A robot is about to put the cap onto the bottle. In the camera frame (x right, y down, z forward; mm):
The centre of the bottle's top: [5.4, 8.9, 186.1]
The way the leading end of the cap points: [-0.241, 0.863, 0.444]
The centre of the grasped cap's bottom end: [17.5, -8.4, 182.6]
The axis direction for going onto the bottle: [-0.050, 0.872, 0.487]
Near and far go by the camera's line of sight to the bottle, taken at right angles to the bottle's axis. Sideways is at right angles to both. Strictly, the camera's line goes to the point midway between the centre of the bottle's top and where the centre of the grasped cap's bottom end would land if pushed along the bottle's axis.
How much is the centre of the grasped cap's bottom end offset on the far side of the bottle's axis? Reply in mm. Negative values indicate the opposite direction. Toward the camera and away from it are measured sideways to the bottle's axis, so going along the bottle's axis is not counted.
6.4

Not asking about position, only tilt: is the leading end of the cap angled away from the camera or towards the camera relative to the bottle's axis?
towards

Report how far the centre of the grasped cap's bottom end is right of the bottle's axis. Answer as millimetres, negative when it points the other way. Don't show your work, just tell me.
10.7

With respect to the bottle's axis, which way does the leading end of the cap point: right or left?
left
